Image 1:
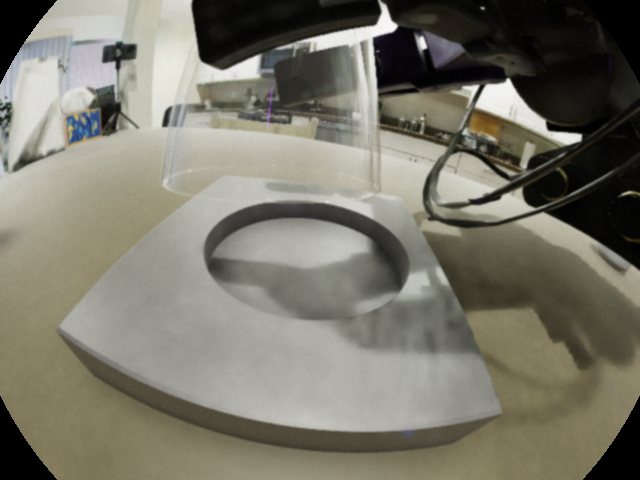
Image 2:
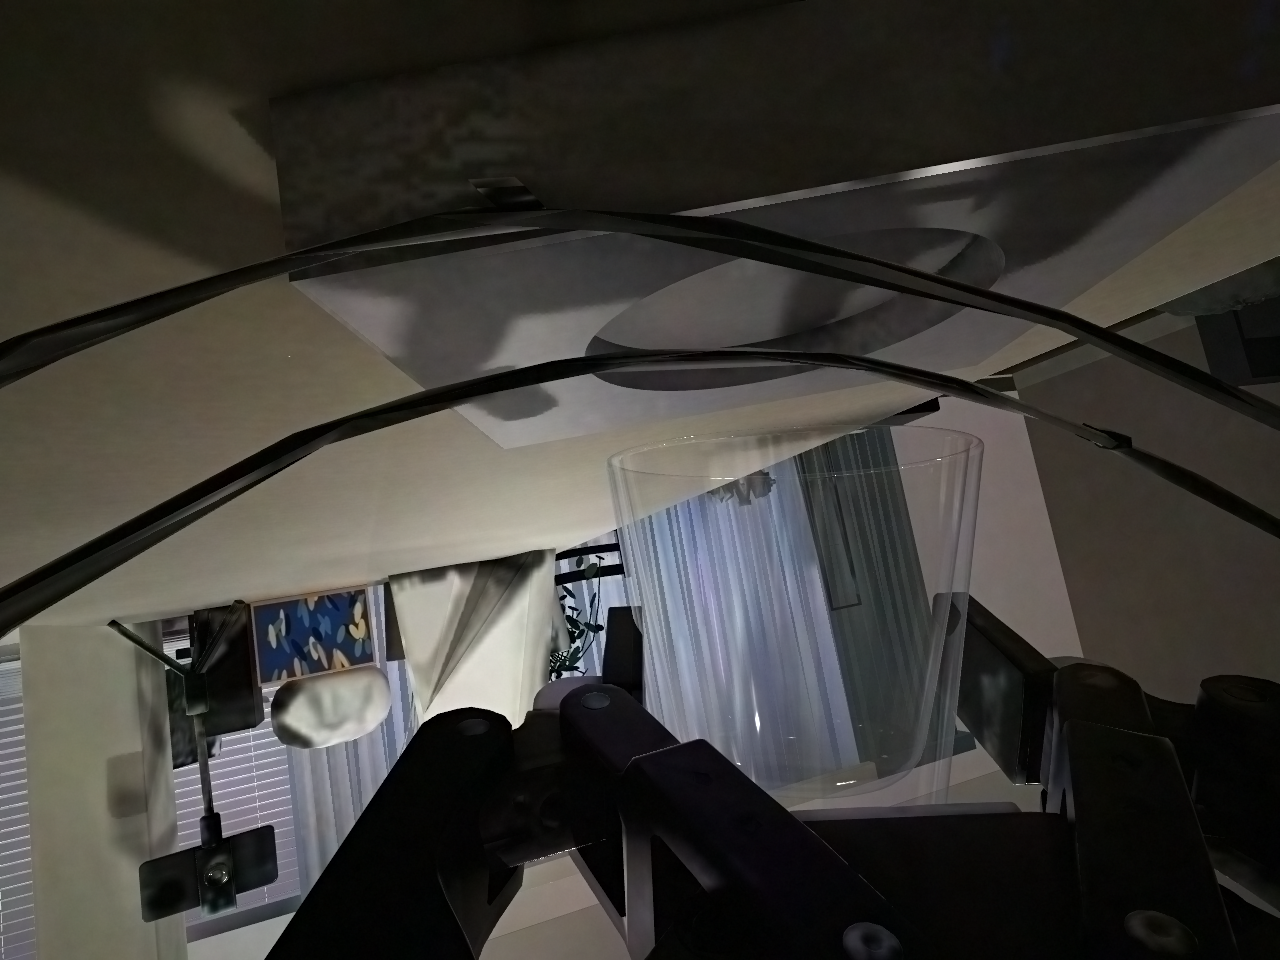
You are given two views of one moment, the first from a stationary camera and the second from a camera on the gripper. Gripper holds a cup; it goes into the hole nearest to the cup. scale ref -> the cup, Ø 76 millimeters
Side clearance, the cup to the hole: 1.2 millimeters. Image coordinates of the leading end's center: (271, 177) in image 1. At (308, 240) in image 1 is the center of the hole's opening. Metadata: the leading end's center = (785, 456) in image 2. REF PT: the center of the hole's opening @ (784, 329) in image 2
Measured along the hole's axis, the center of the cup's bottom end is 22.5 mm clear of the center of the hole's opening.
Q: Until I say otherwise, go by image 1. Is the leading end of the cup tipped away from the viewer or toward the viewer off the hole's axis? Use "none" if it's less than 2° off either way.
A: toward
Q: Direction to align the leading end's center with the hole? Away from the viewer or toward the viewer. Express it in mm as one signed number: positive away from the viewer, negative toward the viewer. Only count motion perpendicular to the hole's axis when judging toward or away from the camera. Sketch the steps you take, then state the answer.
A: Image 1: leading end at (271, 177), hole at (308, 240)
Image 2: leading end at (785, 456), hole at (784, 329)
Let g be the gap along the axis, d the offset away from image 1's camera, and s the offset to the right in image 1
s ≈ -15.3 mm
In image 1 it looks 20.6 mm out along the axis: 0.86 g + 0.51 d + 0.05 s = 20.6
In image 2 it looks -5.2 mm across the axis (right is positive): -1.0 d + 0.07 s = -5.2
Solving: g = 22.4 mm, d = 4.1 mm
Answer: -4.1
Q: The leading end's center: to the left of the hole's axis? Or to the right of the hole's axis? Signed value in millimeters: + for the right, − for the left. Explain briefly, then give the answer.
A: Leading end at (271, 177), hole at (308, 240)
Gap along the axis ≈ 22.5 mm
Pushed straight in, it lands at (269, 232)
Its miss has a component of 39.7 px to the left
Scale that way ≈ 2.59 px/mm
Offset = 39.7 / 2.59 = 15.3 mm
Answer: -15.3
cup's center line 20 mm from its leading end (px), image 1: (275, 120)
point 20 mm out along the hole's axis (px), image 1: (314, 190)
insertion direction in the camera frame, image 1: [-0.11, 0.85, 0.51]
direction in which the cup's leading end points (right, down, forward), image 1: [-0.10, 0.92, 0.38]
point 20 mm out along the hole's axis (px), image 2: (805, 428)
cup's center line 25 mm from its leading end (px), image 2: (791, 576)
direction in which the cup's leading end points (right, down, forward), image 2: [-0.03, -0.99, 0.11]
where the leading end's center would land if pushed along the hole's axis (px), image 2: (764, 355)
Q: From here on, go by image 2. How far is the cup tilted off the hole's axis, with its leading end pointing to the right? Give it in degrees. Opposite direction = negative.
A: +9
